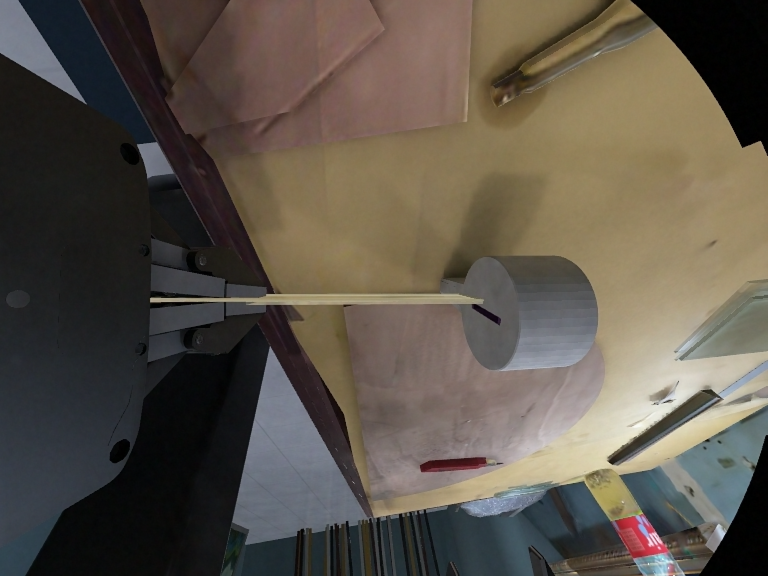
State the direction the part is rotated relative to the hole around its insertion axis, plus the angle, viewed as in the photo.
counterclockwise, 7°
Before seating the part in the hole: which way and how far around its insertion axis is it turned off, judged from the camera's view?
counterclockwise 7°
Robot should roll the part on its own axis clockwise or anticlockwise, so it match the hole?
clockwise
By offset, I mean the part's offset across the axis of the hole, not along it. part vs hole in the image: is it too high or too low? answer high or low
high
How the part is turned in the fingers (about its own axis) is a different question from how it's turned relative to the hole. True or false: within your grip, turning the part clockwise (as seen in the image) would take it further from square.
True
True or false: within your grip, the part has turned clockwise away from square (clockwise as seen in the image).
True
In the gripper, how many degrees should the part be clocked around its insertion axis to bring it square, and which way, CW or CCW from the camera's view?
8° CCW
